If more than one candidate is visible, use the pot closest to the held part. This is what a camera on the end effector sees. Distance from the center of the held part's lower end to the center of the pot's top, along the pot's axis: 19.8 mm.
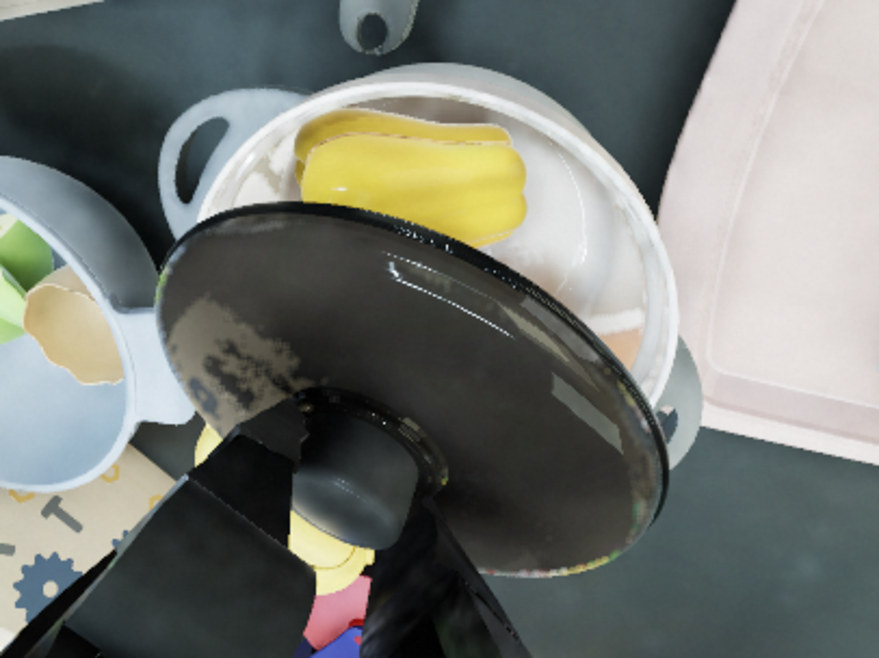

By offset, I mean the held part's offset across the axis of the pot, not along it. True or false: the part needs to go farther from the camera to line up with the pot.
False
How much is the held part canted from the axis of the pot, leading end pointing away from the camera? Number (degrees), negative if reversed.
-20
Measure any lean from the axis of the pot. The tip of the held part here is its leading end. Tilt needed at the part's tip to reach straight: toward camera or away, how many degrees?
Away, 20°
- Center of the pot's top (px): (409, 322)
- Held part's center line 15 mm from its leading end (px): (355, 456)
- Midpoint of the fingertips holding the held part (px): (343, 464)
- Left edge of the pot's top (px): (189, 249)
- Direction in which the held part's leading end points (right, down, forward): [0.43, -0.62, 0.65]
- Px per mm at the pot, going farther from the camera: 3.5
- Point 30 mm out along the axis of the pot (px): (386, 399)
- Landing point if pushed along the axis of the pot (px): (398, 349)
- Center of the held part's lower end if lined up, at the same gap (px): (395, 370)
